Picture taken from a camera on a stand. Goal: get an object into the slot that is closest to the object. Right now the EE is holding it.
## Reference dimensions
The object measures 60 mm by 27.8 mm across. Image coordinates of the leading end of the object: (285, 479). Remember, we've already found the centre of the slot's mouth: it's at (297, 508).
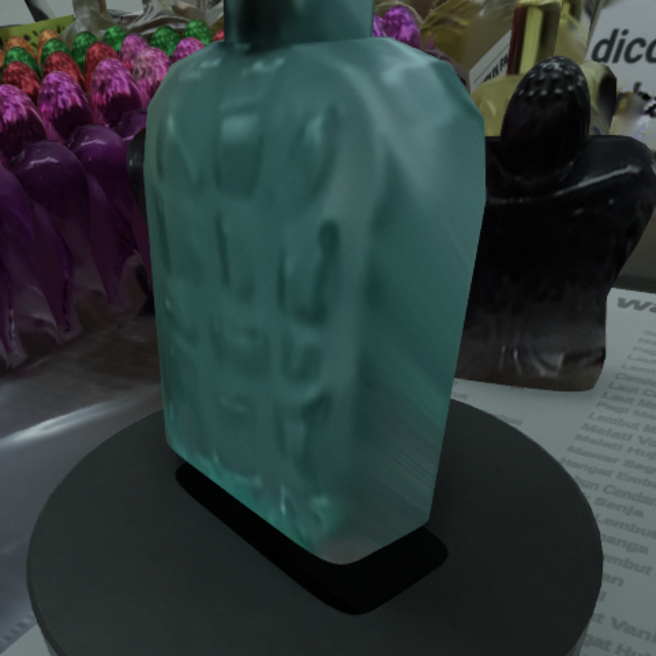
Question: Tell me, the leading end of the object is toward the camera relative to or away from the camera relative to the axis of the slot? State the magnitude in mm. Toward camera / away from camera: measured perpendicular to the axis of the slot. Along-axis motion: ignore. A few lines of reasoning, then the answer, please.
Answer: Lower end at (285, 479), slot at (297, 508)
Gap along the axis ≈ 2.9 mm
Pushed straight in, it lands at (285, 490)
Its miss has a component of 18.5 px away from the camera
Scale that way ≈ 2.94 px/mm
Offset = 18.5 / 2.94 = 6.3 mm
Answer: 6.3 mm away
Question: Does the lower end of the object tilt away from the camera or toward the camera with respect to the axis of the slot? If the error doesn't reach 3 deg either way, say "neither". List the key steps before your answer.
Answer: If it were straight, the object would be seen about 53° from end-on
It's seen about 57° from end-on
Its back end leans 57 - 53 = 4° away from the camera, so its lower end points toward the camera
Answer: Toward
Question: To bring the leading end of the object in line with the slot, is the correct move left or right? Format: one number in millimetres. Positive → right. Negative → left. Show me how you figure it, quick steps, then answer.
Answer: Lower end at (285, 479), slot at (297, 508)
Gap along the axis ≈ 2.9 mm
Pushed straight in, it lands at (285, 490)
Its miss has a component of 11.2 px left
Scale that way ≈ 4.79 px/mm
Offset = 11.2 / 4.79 = 2.3 mm
Answer: +2.3
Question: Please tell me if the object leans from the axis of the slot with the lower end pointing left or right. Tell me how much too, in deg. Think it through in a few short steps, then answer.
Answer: Lower end at (285, 479)
50 mm back along its center line: (292, 232)
If it were straight, that would be at (271, 238)
The difference has a component of 21.0 px right
At about 5.99 px/mm, that's 21.0 / 5.99 = 3.5 mm
Its back end leans asin(3.5 / 50) = 4° that way, so its lower end points left
Answer: 4 deg left
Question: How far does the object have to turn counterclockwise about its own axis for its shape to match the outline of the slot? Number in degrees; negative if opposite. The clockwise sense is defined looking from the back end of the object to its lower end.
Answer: 0
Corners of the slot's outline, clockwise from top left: (163, 473), (261, 425), (463, 551), (349, 626)
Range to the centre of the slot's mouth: 14.6 cm
